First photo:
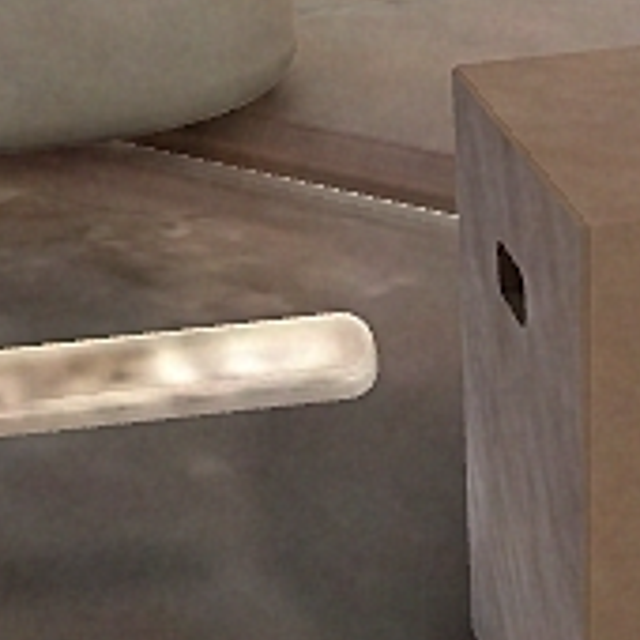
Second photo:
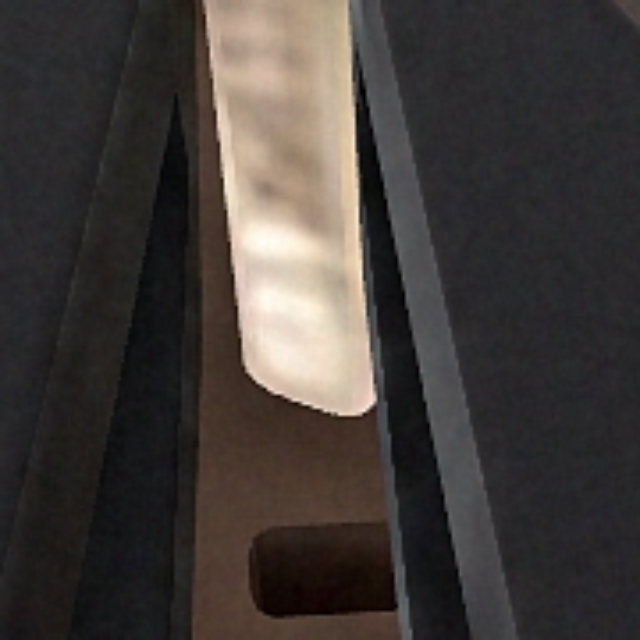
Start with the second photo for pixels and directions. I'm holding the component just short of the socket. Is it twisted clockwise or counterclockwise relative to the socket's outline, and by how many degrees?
Clockwise, 23 degrees.
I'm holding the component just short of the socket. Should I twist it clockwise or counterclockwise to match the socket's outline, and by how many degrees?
Counterclockwise, 23 degrees.
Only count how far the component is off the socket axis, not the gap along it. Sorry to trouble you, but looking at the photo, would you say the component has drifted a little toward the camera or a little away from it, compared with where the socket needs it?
away
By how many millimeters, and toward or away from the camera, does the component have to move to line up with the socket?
5.5 mm toward the camera.
